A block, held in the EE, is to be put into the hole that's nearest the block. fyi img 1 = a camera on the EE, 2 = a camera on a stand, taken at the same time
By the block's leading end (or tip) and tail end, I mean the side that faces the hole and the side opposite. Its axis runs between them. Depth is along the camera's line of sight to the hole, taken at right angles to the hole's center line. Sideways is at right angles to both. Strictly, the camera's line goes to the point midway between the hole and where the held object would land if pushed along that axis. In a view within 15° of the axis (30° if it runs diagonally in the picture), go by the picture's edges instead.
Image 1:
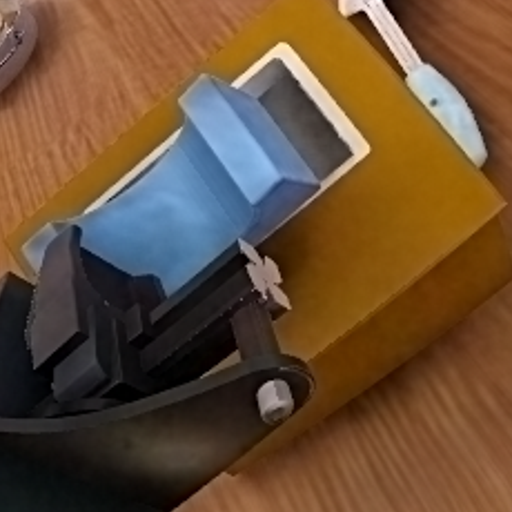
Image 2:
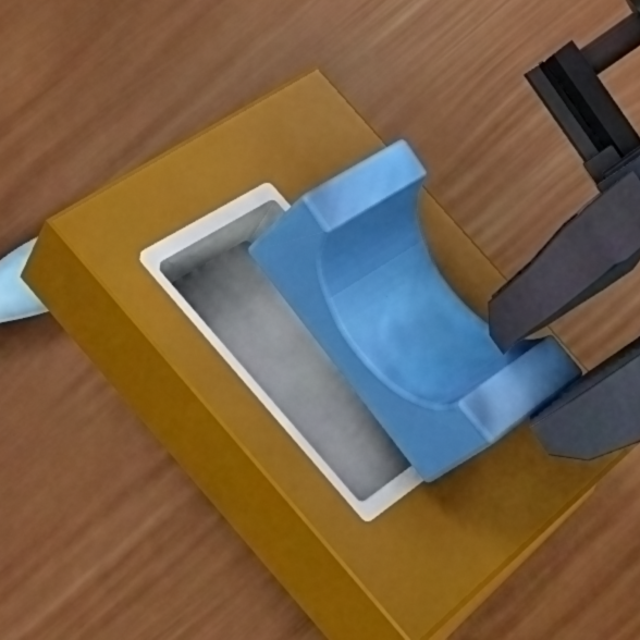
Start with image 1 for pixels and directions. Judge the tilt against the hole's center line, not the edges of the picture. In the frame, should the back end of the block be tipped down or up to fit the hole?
up

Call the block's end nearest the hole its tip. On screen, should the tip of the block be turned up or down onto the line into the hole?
down

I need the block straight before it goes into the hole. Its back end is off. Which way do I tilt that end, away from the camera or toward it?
Toward the camera.

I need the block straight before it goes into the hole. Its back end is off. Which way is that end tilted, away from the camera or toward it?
Away from the camera.

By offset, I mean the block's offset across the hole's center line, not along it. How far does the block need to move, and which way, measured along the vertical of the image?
11 mm toward the top

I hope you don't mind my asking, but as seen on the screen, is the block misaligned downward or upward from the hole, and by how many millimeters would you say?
Downward, 11 mm
